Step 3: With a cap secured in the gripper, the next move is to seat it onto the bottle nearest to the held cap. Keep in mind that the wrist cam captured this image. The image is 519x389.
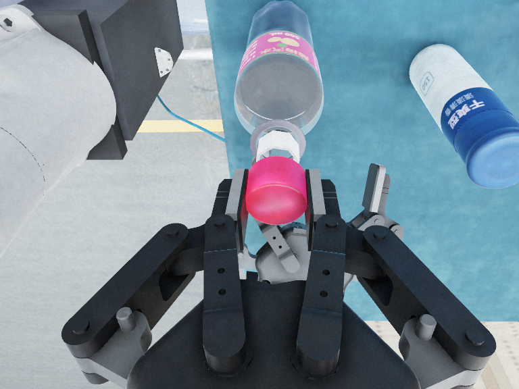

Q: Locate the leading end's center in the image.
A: (276, 179)
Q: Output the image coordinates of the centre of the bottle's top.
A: (277, 164)
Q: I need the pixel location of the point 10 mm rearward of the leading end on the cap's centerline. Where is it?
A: (276, 192)
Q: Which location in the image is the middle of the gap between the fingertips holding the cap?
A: (276, 191)
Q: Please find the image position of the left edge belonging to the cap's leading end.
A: (247, 178)
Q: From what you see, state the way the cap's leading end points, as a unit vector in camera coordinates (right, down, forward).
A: [0.06, -0.70, 0.71]
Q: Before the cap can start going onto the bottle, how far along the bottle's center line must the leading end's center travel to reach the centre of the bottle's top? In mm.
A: 16 mm
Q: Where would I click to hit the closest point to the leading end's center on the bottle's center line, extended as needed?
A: (276, 182)
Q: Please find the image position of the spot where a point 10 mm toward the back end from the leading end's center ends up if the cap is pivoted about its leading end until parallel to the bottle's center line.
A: (276, 191)
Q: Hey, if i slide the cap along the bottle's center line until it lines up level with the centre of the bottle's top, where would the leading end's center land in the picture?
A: (277, 161)
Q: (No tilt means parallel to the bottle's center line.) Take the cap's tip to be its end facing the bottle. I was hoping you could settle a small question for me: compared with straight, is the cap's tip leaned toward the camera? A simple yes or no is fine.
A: Yes
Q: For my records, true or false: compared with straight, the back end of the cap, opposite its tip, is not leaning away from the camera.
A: False
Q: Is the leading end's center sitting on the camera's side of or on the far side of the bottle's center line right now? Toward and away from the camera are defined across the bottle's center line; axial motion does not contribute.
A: Camera's side
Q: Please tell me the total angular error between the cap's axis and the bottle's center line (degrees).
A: 5
